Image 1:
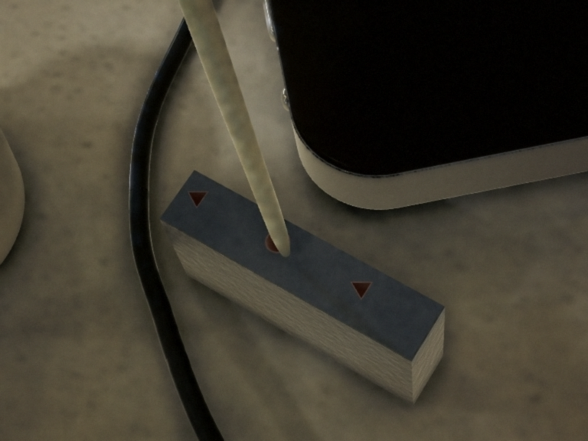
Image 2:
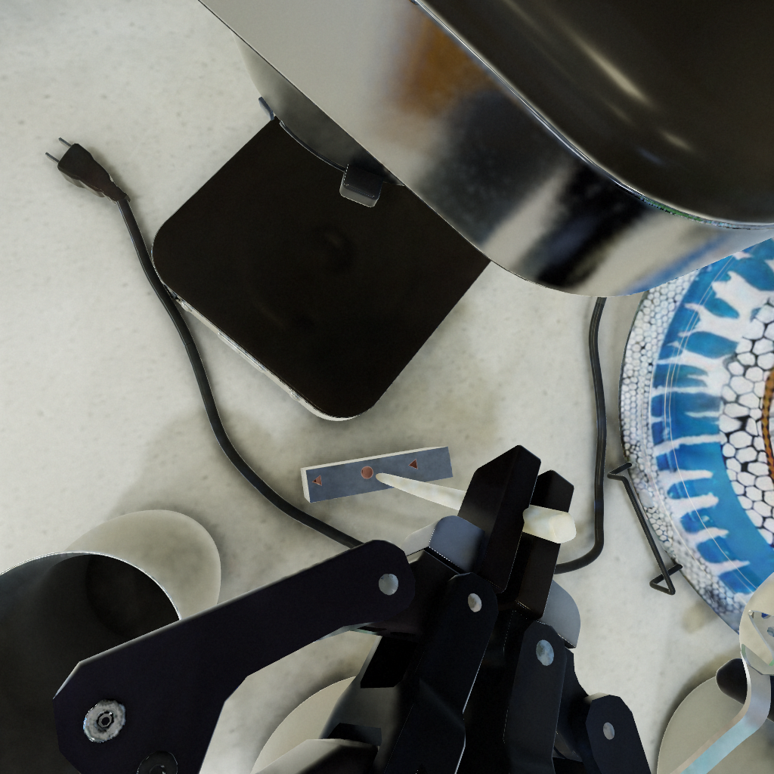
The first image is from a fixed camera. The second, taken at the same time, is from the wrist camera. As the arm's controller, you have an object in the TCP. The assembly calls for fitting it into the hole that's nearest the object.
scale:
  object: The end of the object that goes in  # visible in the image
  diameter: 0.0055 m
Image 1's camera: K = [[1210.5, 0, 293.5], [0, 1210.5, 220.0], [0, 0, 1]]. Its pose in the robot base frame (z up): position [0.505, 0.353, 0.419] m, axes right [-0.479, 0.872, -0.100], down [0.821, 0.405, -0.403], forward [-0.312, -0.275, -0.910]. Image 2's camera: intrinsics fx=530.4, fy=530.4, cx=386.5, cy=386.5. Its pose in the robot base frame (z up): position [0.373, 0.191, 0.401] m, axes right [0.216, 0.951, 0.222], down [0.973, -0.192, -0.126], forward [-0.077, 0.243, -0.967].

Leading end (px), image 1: (286, 253)
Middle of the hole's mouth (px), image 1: (277, 241)
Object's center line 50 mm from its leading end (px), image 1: (260, 181)
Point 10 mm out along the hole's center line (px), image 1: (273, 228)
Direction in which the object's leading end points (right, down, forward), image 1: [0.13, 0.41, 0.90]
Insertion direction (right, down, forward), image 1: [0.10, 0.40, 0.91]
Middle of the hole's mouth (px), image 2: (367, 472)
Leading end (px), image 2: (377, 476)
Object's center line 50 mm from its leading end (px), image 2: (394, 480)
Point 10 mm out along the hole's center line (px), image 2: (370, 472)
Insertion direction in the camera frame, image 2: [-0.22, 0.13, 0.97]
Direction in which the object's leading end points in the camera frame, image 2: [-0.19, 0.11, 0.97]
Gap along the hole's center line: 3 mm
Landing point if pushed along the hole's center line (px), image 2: (376, 475)
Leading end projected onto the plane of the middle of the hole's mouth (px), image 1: (287, 257)
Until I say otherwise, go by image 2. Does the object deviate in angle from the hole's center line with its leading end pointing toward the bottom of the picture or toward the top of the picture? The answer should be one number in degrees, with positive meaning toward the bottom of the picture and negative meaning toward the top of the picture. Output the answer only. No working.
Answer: -1
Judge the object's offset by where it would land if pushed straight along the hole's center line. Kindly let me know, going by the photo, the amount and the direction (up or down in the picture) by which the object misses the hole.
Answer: Down, 2 mm
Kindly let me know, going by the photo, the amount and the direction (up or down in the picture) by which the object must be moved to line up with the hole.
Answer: Up, 2 mm
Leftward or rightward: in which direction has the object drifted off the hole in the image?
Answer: Rightward
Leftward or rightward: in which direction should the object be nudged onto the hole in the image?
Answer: Leftward
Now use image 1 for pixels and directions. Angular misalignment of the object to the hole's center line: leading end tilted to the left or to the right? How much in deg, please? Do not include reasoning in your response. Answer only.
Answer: Right, 2°
